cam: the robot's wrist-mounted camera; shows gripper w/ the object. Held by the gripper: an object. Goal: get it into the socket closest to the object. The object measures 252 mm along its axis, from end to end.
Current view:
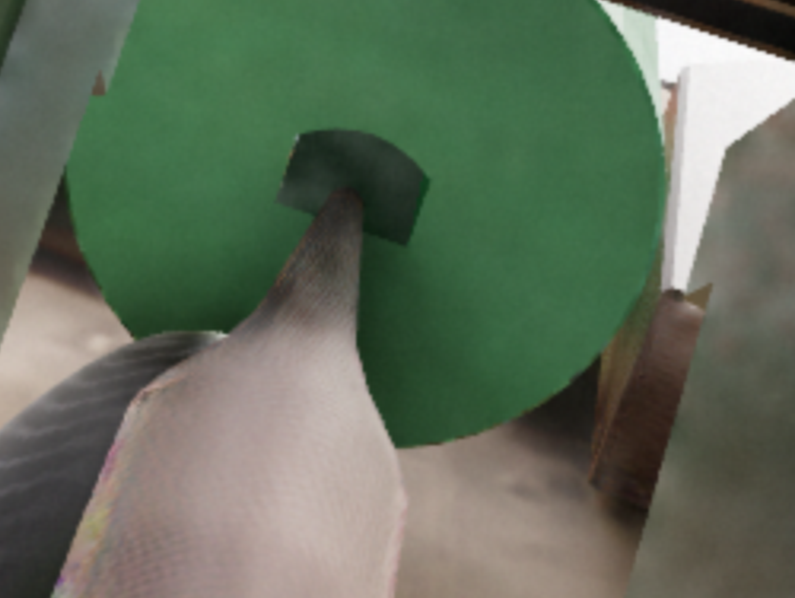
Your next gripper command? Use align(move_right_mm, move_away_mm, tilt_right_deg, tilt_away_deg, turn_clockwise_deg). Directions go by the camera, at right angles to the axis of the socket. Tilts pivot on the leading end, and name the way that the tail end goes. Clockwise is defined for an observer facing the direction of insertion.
align(0.3, -1.6, 0, 0, 0)
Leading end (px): [347, 197]
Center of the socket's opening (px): [356, 179]
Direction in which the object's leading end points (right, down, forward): [0.19, -0.27, 0.95]
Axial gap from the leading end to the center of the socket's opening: 1.0 mm
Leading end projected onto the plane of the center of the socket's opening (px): [348, 193]
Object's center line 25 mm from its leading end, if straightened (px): [316, 307]
